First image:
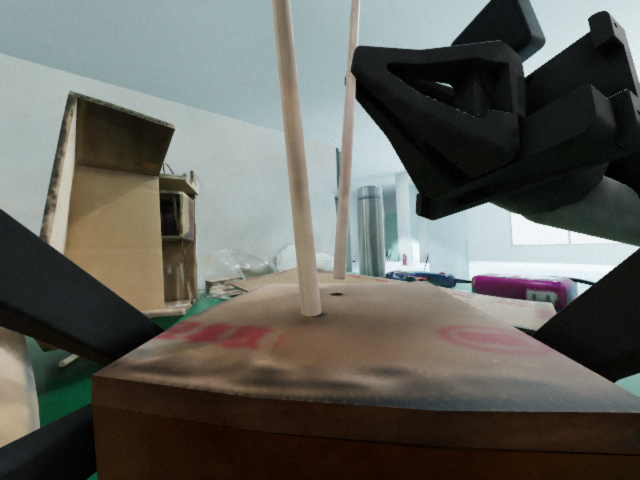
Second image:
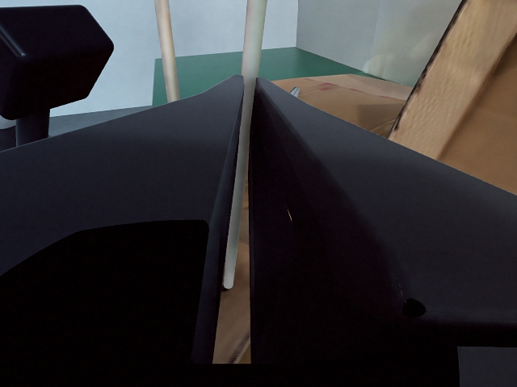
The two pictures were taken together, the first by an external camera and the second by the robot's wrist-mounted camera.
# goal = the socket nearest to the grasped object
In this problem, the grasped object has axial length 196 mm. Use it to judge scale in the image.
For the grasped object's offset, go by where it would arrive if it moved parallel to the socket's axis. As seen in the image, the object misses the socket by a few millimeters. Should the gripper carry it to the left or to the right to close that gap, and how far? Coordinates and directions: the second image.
To the left, 2 mm

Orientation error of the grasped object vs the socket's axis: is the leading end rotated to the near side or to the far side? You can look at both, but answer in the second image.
Far side

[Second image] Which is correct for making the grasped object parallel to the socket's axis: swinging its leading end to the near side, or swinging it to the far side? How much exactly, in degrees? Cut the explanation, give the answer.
Near side, 12°

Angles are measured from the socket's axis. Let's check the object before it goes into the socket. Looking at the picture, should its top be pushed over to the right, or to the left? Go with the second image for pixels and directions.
Left

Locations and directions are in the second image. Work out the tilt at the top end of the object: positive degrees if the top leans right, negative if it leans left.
+7°

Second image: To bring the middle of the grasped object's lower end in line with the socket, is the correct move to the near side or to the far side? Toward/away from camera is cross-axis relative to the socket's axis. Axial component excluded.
Far side

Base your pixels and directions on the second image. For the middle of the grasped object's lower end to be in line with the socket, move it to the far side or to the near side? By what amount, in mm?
Far side, 3 mm
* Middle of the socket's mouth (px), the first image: (336, 294)
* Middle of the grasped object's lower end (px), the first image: (339, 279)
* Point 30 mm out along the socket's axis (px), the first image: (333, 207)
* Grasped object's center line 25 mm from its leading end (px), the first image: (343, 213)
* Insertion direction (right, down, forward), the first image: [0.03, 1.00, -0.03]
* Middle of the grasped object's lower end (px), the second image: (228, 285)
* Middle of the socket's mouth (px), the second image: (224, 287)
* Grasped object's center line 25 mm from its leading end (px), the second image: (231, 254)
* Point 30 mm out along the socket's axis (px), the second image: (217, 242)
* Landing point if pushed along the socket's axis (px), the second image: (229, 291)
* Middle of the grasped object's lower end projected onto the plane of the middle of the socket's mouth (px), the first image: (339, 292)

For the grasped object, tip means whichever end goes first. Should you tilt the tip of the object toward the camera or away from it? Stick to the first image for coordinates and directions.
away

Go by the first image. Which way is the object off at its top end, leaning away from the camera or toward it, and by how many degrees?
Away from the camera, 13°
